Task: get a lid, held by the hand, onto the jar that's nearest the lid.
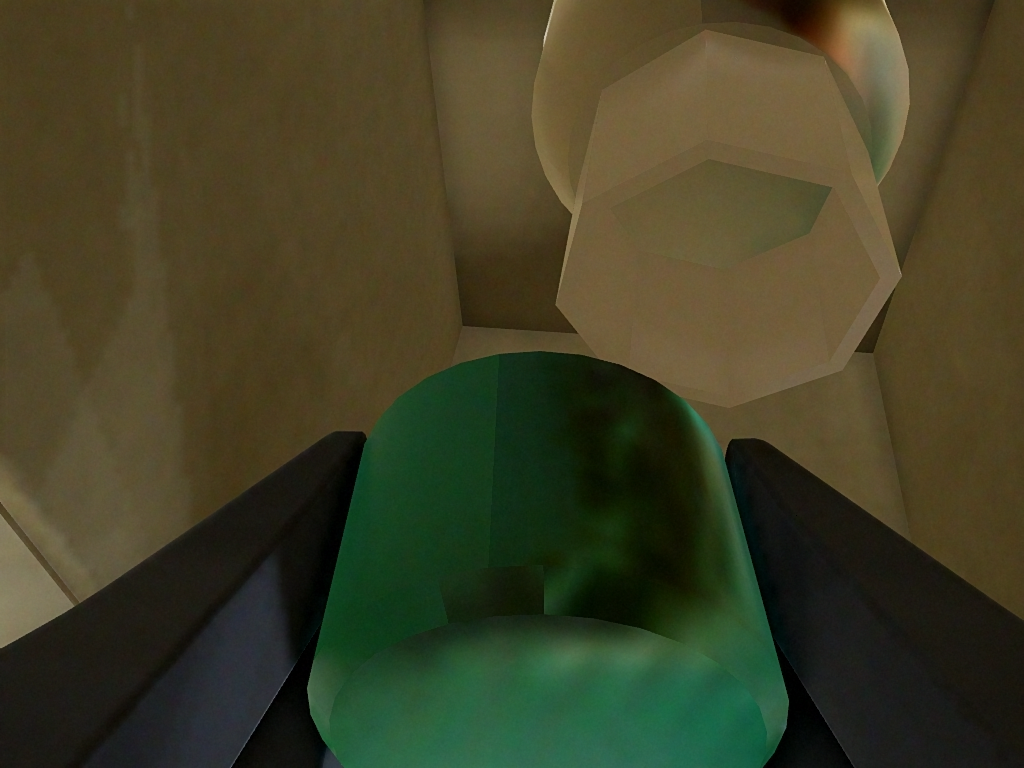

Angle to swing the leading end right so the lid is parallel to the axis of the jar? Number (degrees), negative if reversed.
7
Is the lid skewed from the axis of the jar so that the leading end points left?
Yes
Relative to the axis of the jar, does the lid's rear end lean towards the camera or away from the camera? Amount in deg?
Towards, 8°
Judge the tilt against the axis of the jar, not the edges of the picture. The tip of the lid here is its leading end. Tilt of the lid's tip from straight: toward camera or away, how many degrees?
Away, 8°
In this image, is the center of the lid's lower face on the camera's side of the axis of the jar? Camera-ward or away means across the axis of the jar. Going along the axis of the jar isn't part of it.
No
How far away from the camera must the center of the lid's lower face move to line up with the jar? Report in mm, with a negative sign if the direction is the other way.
-15.5
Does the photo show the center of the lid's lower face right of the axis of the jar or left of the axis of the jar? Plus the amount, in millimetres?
Left, 13.1 mm
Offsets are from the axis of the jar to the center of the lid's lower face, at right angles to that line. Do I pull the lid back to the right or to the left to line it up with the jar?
right
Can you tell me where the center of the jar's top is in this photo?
(719, 292)
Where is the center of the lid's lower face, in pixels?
(542, 498)
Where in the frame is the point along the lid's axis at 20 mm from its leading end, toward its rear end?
(540, 708)
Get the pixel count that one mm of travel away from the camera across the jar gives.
9.9
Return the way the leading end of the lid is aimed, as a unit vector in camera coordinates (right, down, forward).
[0.04, -0.60, 0.80]
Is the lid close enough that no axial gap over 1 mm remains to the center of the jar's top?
No
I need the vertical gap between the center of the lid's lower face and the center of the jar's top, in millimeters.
10.6 mm
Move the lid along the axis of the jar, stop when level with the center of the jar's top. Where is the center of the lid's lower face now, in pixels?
(557, 409)
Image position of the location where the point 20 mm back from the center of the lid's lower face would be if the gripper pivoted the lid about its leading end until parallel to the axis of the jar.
(505, 726)
